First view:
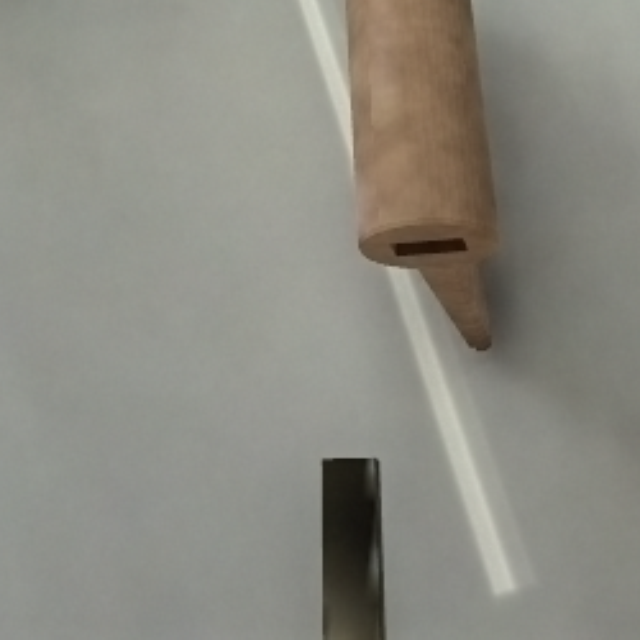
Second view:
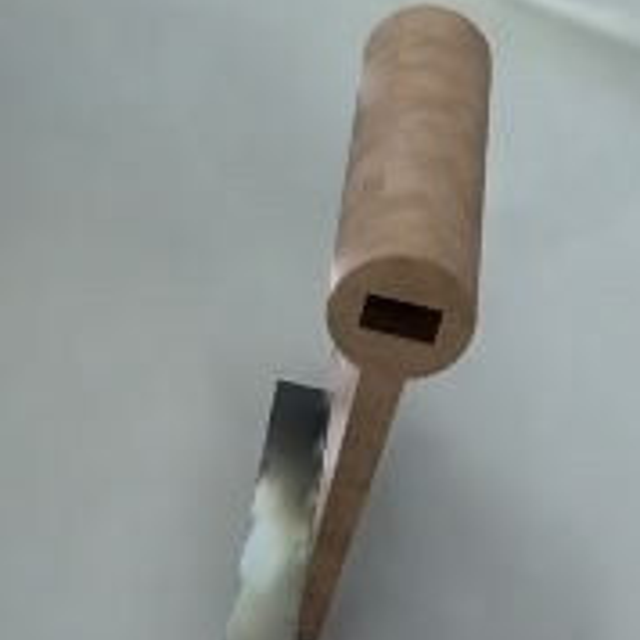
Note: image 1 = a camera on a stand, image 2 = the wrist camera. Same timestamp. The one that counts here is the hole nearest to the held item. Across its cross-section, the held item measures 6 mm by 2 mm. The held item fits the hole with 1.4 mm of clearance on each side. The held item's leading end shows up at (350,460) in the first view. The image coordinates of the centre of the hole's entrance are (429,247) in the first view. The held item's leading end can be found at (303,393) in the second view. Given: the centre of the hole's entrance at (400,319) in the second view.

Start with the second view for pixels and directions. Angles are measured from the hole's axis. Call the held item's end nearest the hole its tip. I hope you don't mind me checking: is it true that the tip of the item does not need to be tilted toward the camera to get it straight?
No
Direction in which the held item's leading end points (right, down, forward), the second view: [0.08, -0.52, 0.85]
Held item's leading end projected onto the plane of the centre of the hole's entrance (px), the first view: (341,243)
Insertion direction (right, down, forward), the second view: [0.07, -0.55, 0.83]
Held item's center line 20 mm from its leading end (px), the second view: (283,508)
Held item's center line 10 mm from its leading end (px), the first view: (352,567)
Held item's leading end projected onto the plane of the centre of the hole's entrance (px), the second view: (323,268)

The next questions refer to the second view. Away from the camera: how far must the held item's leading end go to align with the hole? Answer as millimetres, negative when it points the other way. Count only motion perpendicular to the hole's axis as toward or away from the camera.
5.3

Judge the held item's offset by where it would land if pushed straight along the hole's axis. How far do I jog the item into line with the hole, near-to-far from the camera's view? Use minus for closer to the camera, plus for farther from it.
+5.3 mm
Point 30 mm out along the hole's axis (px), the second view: (383,484)
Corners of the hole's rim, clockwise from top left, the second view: (367,293), (444,311), (433,345), (357,327)
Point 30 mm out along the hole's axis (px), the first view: (453,531)
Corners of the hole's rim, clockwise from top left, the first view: (389,244), (463,238), (468,250), (396,256)

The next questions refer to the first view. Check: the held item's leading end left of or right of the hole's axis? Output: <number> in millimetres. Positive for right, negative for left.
-10.3

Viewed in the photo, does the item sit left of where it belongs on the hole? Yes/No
Yes
